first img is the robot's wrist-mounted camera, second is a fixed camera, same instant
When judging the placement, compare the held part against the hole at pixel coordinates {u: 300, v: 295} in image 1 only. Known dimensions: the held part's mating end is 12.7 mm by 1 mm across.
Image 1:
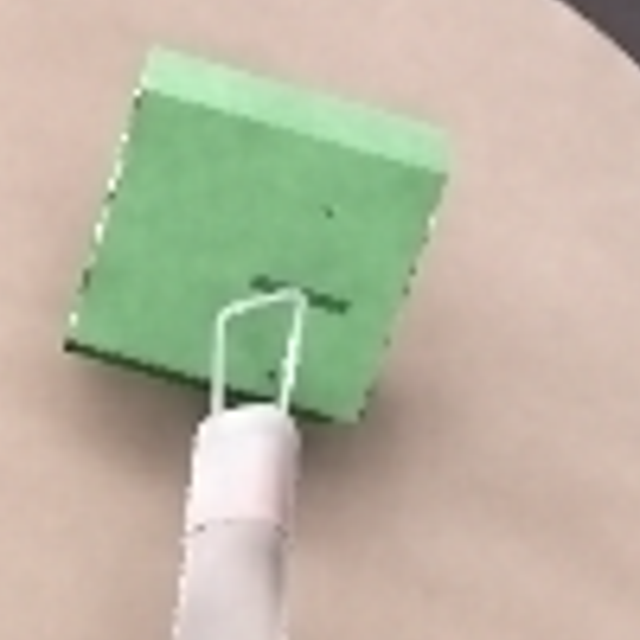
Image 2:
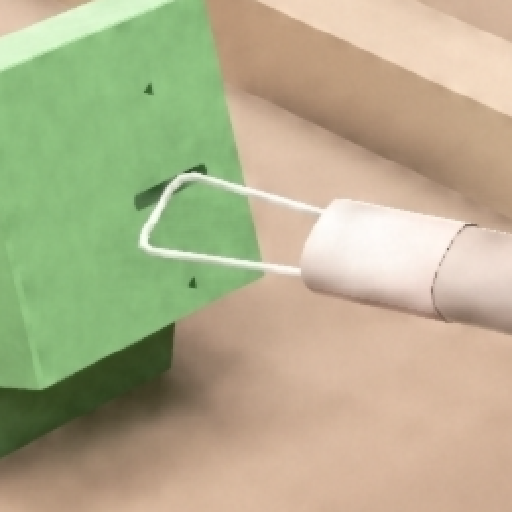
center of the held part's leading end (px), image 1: (261, 298)
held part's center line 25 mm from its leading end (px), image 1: (251, 417)
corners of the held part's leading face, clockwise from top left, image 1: (221, 305), (300, 285), (302, 291), (224, 310)
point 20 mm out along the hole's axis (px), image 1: (297, 366)
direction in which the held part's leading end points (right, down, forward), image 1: [0.13, -0.53, 0.84]
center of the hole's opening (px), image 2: (171, 187)
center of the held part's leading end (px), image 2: (154, 209)
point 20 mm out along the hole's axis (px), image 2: (285, 188)
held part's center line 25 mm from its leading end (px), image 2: (308, 241)
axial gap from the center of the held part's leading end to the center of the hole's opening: 1.3 mm
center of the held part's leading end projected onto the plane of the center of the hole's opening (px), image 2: (147, 209)
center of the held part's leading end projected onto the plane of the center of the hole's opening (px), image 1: (262, 294)
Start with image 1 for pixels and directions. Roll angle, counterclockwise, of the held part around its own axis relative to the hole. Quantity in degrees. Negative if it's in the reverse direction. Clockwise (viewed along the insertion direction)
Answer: 36
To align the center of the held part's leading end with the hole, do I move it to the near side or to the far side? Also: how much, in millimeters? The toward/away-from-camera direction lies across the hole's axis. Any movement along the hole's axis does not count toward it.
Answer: 0.2 mm to the near side
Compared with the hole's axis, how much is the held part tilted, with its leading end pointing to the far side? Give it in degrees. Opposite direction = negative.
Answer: -9
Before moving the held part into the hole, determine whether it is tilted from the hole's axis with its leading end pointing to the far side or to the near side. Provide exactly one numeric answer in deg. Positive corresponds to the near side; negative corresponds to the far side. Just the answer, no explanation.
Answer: 9
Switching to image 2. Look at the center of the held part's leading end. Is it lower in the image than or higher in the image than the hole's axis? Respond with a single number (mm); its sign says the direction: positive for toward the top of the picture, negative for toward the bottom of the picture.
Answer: -2.9
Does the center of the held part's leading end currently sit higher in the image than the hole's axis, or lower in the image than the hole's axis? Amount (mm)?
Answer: 2.9 mm lower
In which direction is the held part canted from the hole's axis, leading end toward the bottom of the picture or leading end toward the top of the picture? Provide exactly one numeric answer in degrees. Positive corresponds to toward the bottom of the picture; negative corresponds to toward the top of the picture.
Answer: -8
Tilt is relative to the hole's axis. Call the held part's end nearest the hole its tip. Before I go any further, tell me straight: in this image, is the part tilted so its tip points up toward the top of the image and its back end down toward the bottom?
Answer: Yes
